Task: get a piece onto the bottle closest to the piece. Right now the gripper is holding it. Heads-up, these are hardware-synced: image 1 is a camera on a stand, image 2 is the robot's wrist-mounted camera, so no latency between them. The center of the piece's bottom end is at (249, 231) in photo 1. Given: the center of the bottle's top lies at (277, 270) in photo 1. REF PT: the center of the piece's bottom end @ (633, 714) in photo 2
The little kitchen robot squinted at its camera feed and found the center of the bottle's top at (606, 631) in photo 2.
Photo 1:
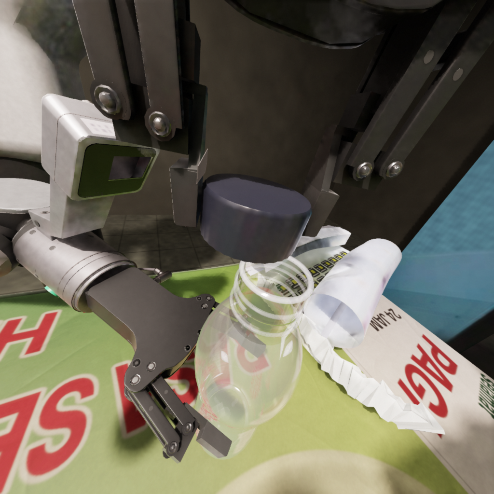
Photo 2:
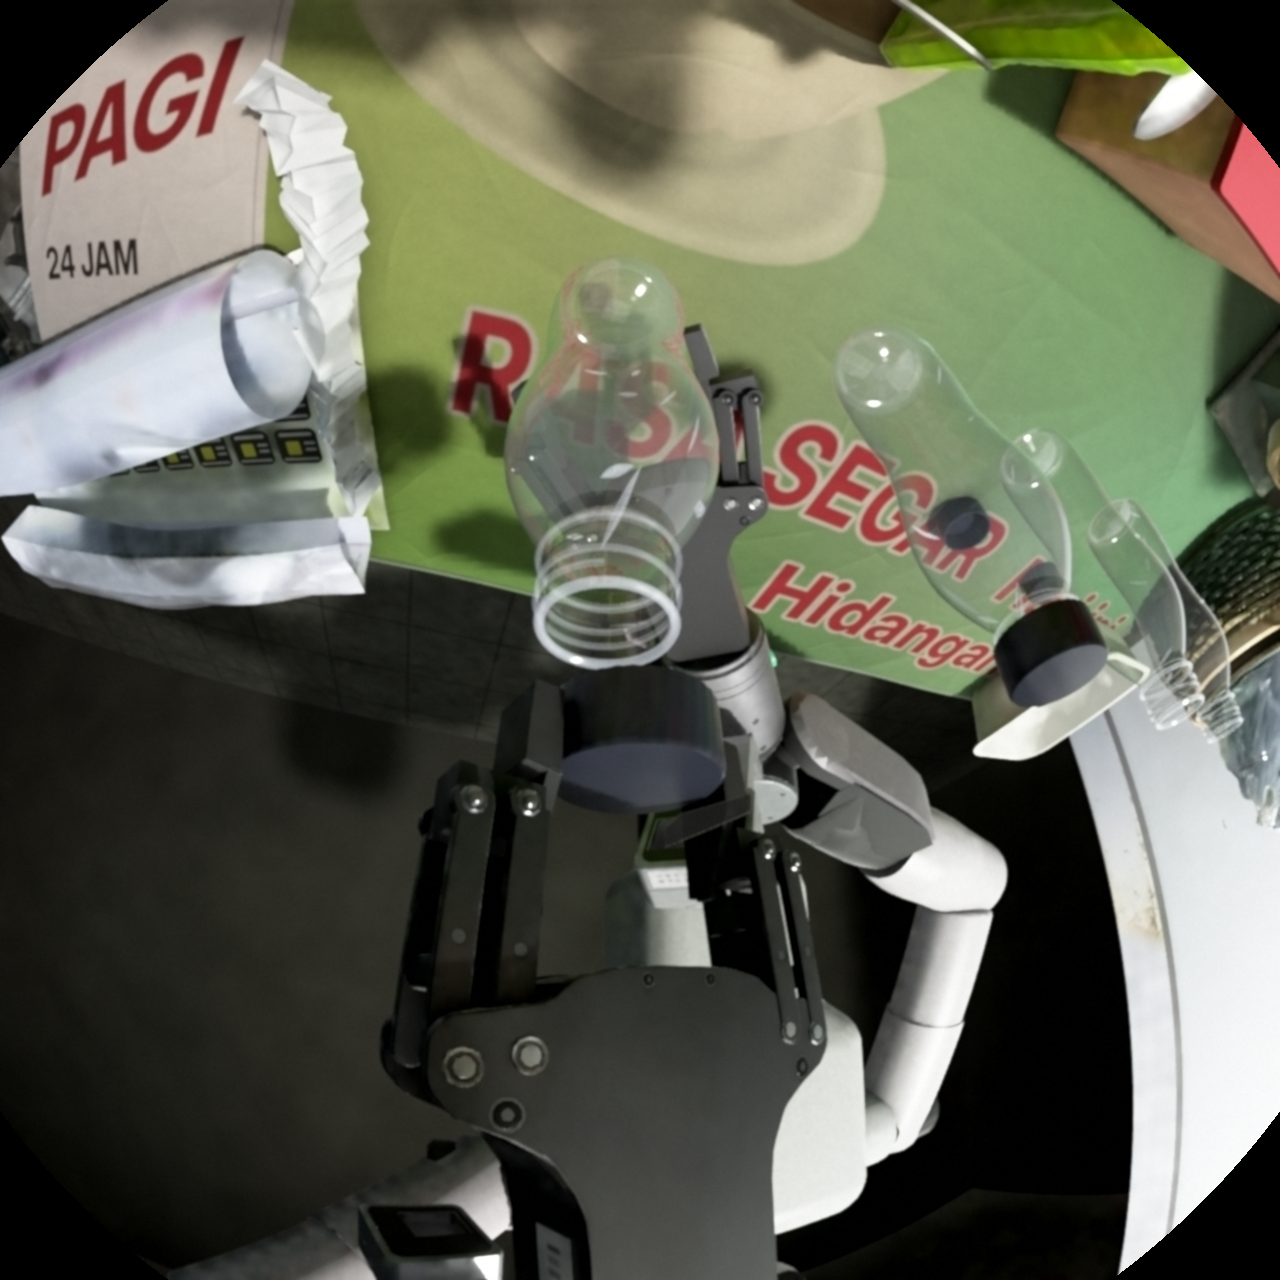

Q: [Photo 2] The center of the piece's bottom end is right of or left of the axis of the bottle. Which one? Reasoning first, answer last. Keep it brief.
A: Leading end at (633, 714), bottle at (606, 631)
Gap along the axis ≈ 13.0 mm
Pushed straight on, it lands at (632, 668)
Its miss has a component of 27.0 px right
Scale that way ≈ 4.23 px/mm
Offset = 27.0 / 4.23 = 6.4 mm
Answer: right
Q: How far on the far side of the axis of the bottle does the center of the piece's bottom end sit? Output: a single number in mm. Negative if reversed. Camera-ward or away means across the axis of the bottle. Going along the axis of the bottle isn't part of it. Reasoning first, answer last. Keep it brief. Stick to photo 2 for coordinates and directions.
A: Photo 2: leading end at (633, 714), bottle at (606, 631)
Photo 1: leading end at (249, 231), bottle at (277, 270)
Let g be the gap along the axis, d the offset away from photo 2's camera, and s the offset to the right in photo 2
s ≈ 6.4 mm
In photo 2 it looks 19.4 mm out along the axis: 0.8 g + 0.6 d - 0.02 s = 19.4
In photo 1 it looks -16.4 mm across the axis (right is positive): -0.91 d - 0.42 s = -16.4
Solving: g = 13.1 mm, d = 15.1 mm
Answer: 15.1
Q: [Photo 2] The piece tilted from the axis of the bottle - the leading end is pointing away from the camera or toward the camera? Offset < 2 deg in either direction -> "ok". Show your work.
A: If it were straight, the piece would be seen about 62° from end-on
It's seen about 59° from end-on
Its tail end leans 62 - 59 = 3° toward the camera, so its leading end points away from the camera
Answer: away
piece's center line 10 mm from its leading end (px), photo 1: (254, 209)
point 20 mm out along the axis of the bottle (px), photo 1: (292, 229)
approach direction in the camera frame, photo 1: [-0.19, 0.83, 0.53]
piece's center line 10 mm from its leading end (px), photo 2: (634, 752)
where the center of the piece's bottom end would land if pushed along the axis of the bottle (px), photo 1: (243, 256)
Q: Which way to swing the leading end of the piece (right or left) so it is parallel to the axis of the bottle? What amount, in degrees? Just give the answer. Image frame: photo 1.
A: 2 deg right
